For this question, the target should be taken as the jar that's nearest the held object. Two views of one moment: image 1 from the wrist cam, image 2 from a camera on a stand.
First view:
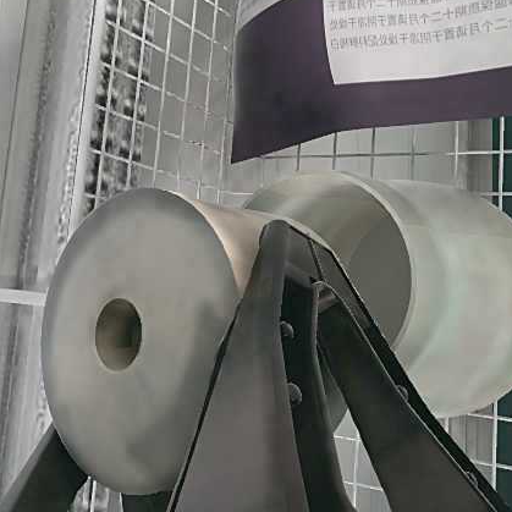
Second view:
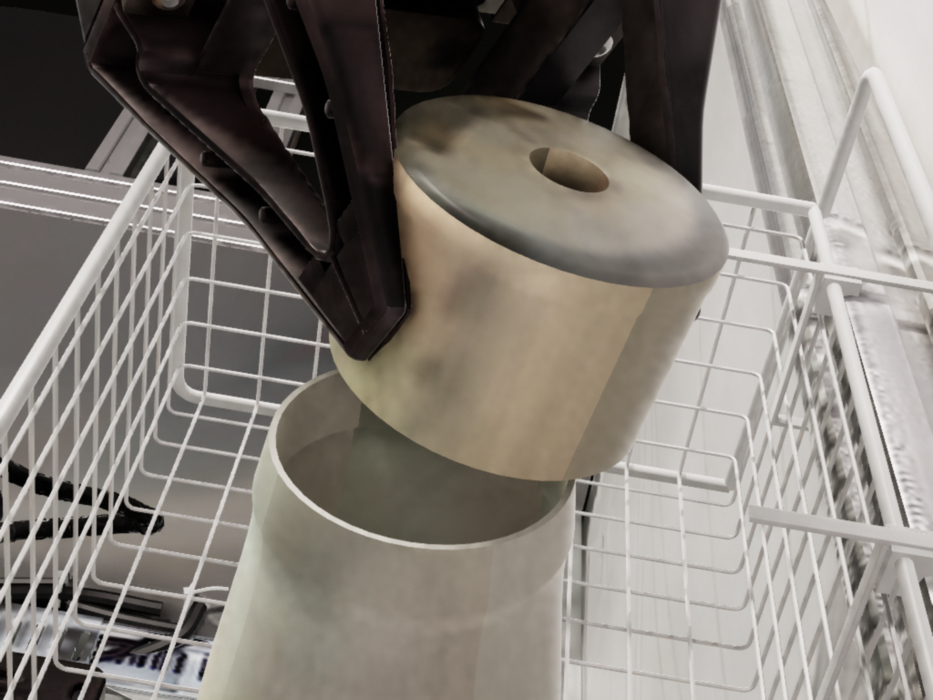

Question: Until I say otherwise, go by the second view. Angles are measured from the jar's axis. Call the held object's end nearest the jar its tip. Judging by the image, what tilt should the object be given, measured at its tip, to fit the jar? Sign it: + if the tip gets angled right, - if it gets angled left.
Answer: 9°

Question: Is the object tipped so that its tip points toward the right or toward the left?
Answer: Its tip points toward the left.

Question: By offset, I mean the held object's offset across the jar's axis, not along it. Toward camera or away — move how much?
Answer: 12.7 mm toward the camera.

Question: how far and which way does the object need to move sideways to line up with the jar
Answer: 7.0 mm left

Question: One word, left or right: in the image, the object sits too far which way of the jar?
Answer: right

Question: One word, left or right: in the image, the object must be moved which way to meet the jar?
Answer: left
